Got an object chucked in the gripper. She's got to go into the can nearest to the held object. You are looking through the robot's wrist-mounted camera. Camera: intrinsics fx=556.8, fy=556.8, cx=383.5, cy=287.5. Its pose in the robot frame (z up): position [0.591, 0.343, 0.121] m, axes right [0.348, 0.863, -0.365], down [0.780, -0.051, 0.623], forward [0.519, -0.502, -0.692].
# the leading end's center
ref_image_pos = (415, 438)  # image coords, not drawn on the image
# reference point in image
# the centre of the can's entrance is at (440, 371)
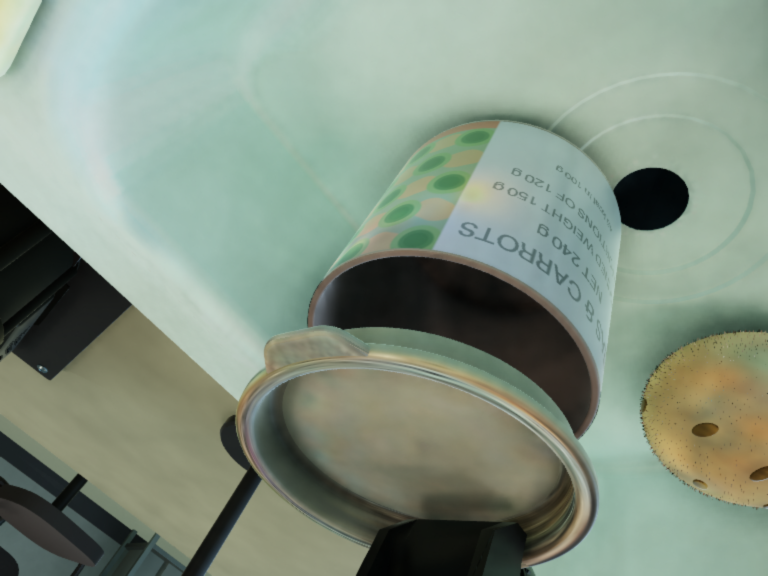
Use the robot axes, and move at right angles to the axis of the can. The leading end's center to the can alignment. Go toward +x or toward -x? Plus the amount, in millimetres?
-x, 0.5 mm
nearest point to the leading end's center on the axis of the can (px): (414, 436)
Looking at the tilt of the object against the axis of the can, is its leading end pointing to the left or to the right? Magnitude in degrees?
left, 5.9 deg
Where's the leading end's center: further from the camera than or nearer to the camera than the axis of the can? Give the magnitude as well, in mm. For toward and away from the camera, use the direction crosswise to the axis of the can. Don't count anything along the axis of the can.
further, 0.4 mm
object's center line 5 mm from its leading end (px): (409, 461)
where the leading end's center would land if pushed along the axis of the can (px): (441, 373)
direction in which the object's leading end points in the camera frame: [0.26, -0.64, 0.72]
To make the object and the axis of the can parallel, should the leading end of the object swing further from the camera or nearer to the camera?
nearer
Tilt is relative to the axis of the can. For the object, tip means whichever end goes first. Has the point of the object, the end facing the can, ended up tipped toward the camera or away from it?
Away from it
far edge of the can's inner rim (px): (412, 442)
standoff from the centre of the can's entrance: 16.8 mm
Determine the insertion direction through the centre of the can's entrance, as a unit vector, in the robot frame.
[0.00, 0.00, -1.00]
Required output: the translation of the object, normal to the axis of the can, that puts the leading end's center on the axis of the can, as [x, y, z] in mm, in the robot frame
[-0.5, 0.0, 0.0]
